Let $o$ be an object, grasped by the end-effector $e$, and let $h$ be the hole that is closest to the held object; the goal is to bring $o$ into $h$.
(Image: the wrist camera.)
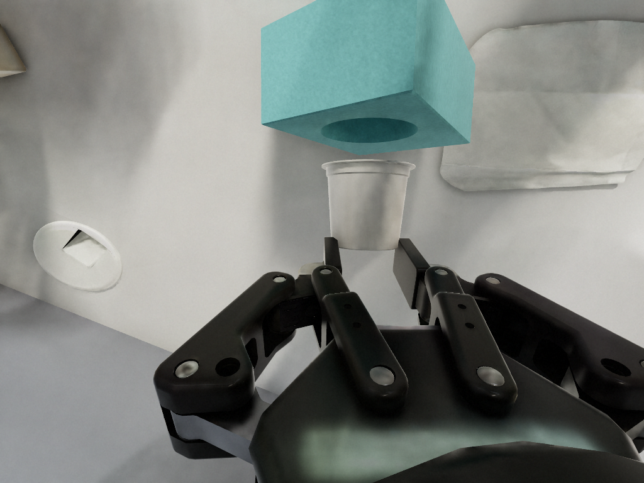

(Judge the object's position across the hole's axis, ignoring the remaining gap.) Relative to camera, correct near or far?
Far

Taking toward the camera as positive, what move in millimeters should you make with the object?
-6.8 mm

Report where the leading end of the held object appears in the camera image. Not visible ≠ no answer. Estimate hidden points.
(367, 166)

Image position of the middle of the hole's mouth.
(368, 132)

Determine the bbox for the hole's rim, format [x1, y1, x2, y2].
[320, 117, 418, 142]

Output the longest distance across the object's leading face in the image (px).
93 px

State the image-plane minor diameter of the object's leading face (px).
13 px

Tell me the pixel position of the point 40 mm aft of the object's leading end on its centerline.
(364, 239)

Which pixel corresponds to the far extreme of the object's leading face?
(367, 172)

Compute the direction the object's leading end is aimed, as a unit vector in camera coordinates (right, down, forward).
[0.02, -0.99, -0.11]

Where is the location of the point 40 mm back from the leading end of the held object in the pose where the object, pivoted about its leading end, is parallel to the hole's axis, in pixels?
(364, 239)

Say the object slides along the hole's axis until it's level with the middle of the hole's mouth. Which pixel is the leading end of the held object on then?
(368, 129)

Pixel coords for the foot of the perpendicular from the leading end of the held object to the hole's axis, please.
(366, 168)

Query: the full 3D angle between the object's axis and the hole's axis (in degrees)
0°
